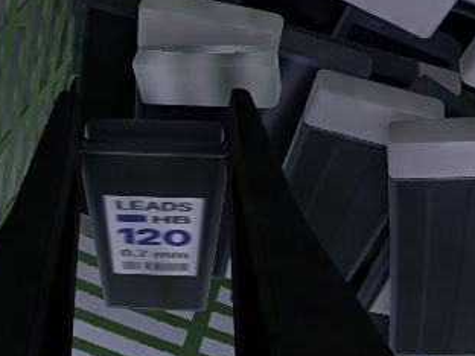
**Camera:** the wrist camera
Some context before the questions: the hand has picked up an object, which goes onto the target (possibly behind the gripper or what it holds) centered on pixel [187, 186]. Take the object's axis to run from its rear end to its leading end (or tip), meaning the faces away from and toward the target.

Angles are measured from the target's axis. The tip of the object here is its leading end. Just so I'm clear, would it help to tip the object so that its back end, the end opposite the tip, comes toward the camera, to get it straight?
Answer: Yes

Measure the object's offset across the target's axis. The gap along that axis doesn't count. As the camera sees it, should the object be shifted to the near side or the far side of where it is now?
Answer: the near side

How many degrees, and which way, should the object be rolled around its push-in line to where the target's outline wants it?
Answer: 2° clockwise.

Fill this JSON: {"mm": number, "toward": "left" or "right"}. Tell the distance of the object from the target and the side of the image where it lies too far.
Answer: {"mm": 5.0, "toward": "left"}

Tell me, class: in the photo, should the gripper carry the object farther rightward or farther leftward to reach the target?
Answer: It should carry it farther rightward.

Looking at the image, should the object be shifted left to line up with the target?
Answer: No

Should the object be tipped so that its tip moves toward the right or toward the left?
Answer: Its tip should move toward the right.

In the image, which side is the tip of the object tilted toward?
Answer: Left
